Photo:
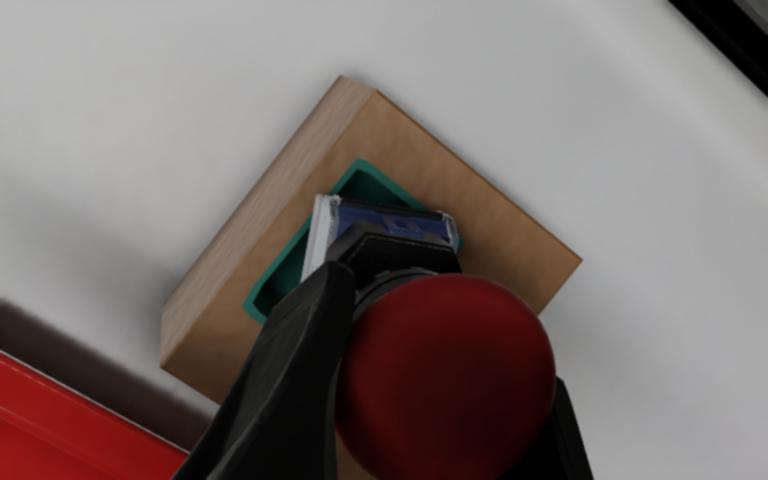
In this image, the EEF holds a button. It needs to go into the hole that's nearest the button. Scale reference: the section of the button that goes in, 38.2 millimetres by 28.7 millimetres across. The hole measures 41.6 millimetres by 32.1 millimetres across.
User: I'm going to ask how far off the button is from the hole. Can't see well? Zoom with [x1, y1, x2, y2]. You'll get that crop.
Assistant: [150, 30, 560, 440]
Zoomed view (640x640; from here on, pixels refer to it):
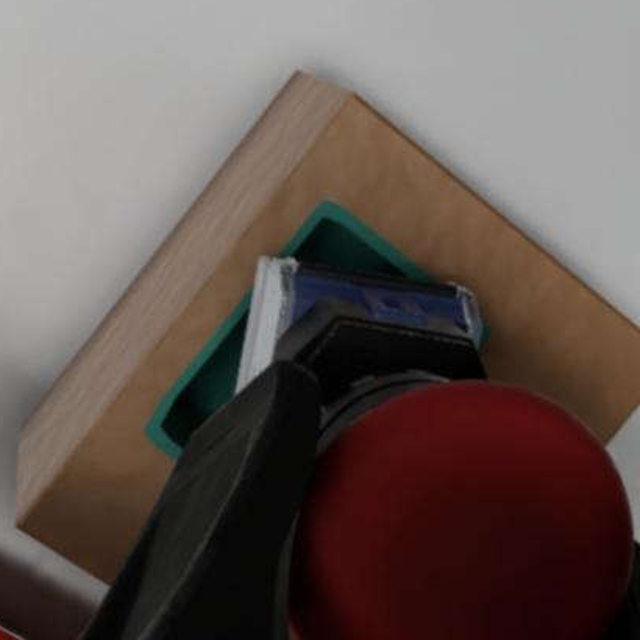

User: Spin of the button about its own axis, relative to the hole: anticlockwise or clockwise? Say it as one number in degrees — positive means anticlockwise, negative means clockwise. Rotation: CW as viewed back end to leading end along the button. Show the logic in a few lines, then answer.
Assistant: Across its leading end, its midline runs from (240, 363) to (419, 386)
Matched to the hole, that would run from (258, 321) to (400, 426)
So it's rolled about 28° anticlockwise
Answer: +28

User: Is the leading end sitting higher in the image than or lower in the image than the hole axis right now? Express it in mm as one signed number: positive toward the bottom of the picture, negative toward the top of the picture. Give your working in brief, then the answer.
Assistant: Leading end at (331, 375), hole at (320, 380)
Gap along the axis ≈ 2.5 mm
Pushed straight in, it lands at (327, 370)
Its miss has a component of 9.1 px toward the top of the picture
Scale that way ≈ 6.29 px/mm
Offset = 9.1 / 6.29 = 1.4 mm
Answer: -1.4

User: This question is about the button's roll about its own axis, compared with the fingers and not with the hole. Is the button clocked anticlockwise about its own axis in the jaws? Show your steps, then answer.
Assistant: Across its leading end, its midline runs from (240, 363) to (419, 386)
Square in the fingers, that would run from (252, 330) to (406, 417)
So it's rolled about 22° anticlockwise
Answer: yes

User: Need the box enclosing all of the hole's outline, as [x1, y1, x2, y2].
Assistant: [152, 209, 481, 540]

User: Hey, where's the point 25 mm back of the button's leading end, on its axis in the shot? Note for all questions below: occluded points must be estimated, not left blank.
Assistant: (367, 425)

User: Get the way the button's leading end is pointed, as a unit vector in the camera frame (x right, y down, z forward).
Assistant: [-0.22, -0.24, 0.95]

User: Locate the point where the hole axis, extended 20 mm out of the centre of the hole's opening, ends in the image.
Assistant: (347, 419)

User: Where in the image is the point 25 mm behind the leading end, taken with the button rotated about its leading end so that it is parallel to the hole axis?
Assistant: (367, 426)
